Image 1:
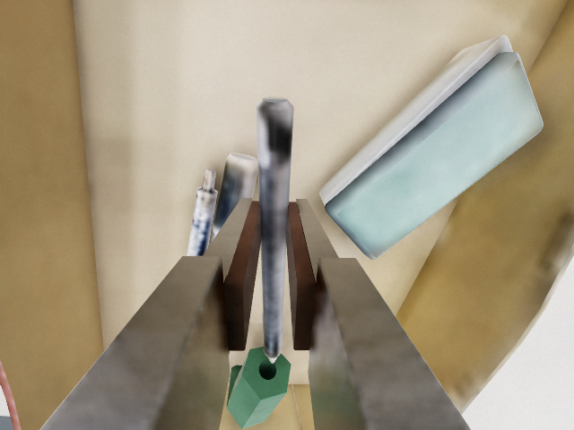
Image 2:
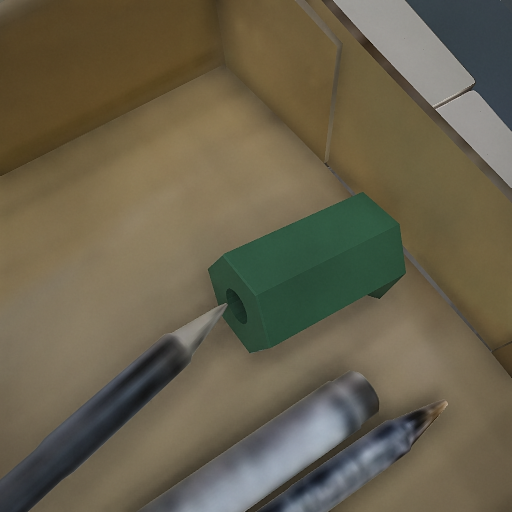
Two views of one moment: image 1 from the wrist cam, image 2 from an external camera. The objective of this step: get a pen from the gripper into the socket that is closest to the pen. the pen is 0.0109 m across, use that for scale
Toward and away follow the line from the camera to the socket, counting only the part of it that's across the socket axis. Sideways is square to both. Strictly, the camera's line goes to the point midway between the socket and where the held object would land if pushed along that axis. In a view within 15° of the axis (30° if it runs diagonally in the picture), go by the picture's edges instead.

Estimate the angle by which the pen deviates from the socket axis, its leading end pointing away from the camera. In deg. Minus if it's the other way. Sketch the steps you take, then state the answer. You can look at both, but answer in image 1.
Leading end at x=272, y=362
50 mm back along its center line: x=272, y=323
If it were straight, that would be at x=297, y=320
The difference has a component of 15.1 px toward the camera
At about 1.62 px/mm, that's 15.1 / 1.62 = 9.3 mm
Its tail end leans asin(9.3 / 50) = 11° that way, so its leading end points away from the camera
Answer: 11

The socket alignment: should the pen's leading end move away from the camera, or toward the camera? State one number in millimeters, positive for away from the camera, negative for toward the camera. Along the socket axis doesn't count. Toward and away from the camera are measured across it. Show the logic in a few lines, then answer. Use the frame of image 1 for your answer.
Image 1: leading end at x=272, y=362, socket at x=267, y=369
Image 2: leading end at x=226, y=304, socket at x=236, y=306
Let g be the gap along the axis, d the offset away from image 1's camera, and s the offset to the right in image 1
s ≈ 0.4 mm
In image 1 it looks 4.8 mm out along the axis: 0.45 g + 0.89 d = 4.8
In image 2 it looks 2.4 mm out along the axis: 0.94 g + 0.32 d - 0.1 s = 2.4
Solving: g = 0.9 mm, d = 4.9 mm
Answer: -4.9
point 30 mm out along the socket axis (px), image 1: x=281, y=346
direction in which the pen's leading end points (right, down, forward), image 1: [-0.04, 0.79, 0.61]
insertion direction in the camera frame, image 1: [-0.31, 0.79, 0.53]
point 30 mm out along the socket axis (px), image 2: x=143, y=352
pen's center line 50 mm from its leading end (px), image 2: x=93, y=424
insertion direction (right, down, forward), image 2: [0.83, -0.38, 0.41]
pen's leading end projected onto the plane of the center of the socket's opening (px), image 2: x=229, y=303
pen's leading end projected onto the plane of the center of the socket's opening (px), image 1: x=272, y=363

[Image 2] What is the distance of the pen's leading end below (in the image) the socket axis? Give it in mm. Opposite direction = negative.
-1.9

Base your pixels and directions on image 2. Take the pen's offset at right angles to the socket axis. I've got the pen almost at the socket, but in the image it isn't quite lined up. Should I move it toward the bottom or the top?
bottom
